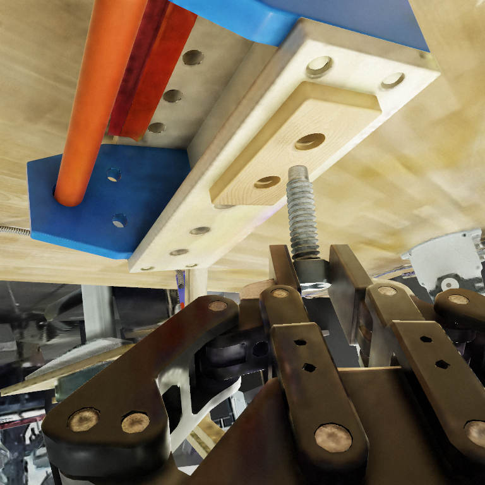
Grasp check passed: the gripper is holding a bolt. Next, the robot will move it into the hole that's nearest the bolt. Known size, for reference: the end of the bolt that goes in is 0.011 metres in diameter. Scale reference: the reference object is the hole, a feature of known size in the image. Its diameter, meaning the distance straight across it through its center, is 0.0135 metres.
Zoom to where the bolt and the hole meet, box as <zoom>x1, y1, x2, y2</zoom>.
<zoom>210, 90, 370, 250</zoom>
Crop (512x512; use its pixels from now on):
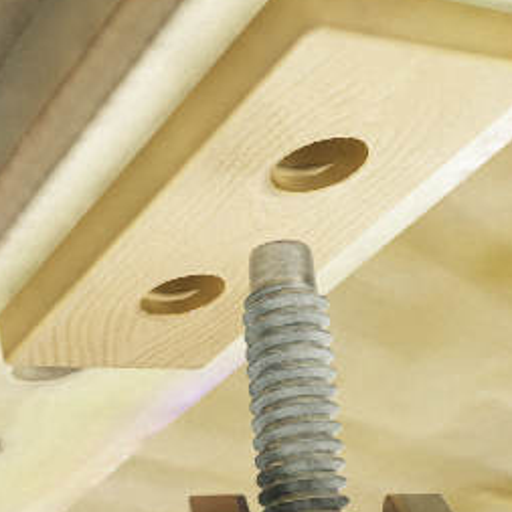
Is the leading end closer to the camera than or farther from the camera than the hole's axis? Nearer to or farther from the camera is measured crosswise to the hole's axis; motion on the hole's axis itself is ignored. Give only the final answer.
closer
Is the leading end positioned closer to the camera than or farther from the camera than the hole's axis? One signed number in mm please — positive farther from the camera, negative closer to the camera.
-2.4
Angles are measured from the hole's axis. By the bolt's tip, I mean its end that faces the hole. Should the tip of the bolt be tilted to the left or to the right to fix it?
The tip should be tilted to the left.
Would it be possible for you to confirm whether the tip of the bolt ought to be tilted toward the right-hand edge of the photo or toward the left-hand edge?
It ought to be tilted toward the left-hand edge.
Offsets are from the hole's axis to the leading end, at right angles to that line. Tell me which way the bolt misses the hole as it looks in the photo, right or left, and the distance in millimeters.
Left, 8.2 millimeters
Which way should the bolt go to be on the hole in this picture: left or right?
right
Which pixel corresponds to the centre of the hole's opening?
(320, 167)
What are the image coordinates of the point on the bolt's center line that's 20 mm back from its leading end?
(293, 393)
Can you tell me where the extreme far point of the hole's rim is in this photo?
(325, 189)
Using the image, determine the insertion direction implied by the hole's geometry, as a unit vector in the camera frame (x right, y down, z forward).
[-0.21, -0.93, 0.31]
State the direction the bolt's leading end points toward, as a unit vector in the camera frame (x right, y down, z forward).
[-0.05, -0.96, 0.28]
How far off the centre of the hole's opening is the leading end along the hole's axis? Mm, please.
11.2 mm
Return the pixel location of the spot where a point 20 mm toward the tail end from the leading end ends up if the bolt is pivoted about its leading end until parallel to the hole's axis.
(318, 388)
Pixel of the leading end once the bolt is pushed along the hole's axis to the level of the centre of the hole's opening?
(259, 178)
